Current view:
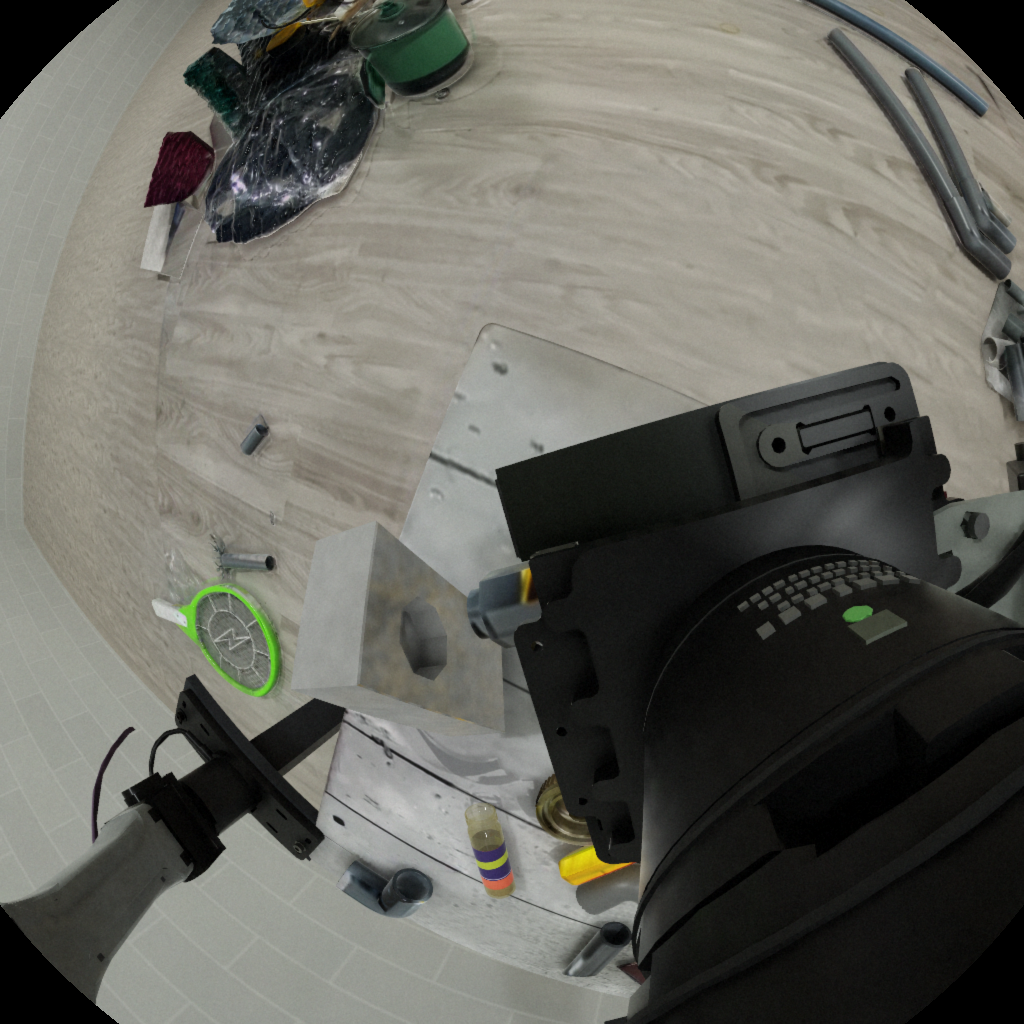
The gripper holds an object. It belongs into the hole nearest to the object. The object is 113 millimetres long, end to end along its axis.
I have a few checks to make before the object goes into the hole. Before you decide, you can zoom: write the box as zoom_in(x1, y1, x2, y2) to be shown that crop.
zoom_in(340, 500, 580, 740)
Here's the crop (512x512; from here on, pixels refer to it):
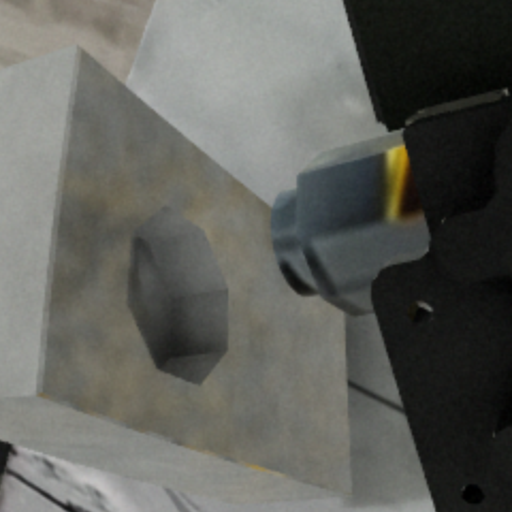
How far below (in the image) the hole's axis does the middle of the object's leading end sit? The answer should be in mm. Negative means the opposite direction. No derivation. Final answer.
-5.6
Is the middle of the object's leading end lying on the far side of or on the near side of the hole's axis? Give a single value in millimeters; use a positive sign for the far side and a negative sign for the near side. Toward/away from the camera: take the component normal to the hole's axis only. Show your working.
Leading end at (298, 243), hole at (181, 295)
Gap along the axis ≈ 15.4 mm
Pushed straight in, it lands at (228, 257)
Its miss has a component of 52.8 px to the far side
Scale that way ≈ 2.64 px/mm
Offset = 52.8 / 2.64 = 20.0 mm
Answer: +20.0
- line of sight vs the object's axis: 66°
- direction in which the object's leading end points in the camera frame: [-0.91, 0.28, 0.29]
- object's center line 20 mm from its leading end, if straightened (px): (395, 222)
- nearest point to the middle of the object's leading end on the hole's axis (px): (257, 282)
